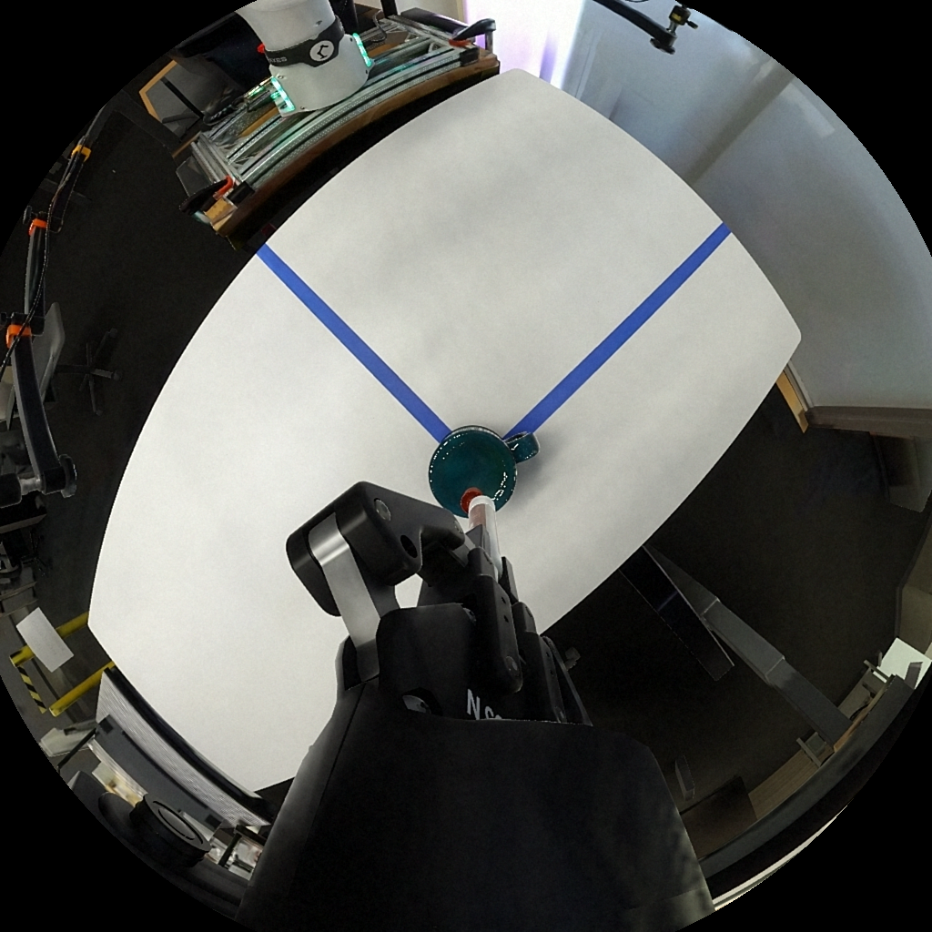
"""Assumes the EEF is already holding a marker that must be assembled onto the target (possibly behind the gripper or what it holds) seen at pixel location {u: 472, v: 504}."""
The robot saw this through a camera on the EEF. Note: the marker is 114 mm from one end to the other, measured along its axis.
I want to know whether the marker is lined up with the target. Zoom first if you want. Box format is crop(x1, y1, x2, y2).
crop(430, 470, 530, 570)
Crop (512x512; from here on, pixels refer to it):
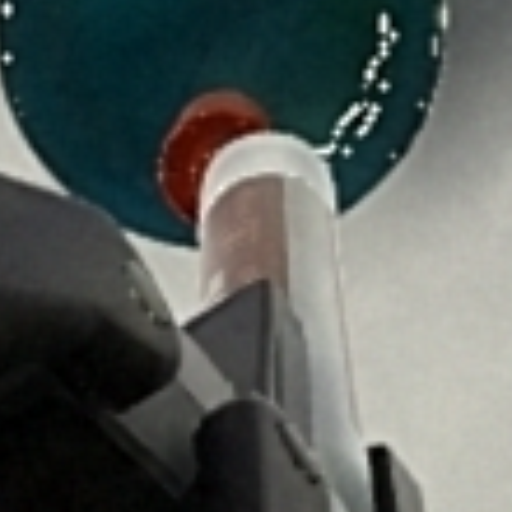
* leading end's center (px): (267, 194)
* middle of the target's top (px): (221, 179)
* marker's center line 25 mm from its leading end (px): (269, 260)
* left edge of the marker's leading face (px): (202, 194)
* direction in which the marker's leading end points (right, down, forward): [0.03, -0.21, 0.98]
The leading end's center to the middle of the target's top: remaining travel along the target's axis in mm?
Unclear when looking along the axis: probably 7 to 33 mm. A look from the side would help.
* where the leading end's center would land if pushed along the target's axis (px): (266, 173)
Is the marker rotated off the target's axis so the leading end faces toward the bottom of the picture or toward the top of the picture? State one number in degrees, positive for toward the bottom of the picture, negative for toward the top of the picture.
-4
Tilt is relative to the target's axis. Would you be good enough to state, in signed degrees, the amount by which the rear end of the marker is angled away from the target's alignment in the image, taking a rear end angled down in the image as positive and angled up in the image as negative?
+4°
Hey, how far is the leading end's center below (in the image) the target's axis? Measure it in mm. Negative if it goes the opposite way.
-0.9
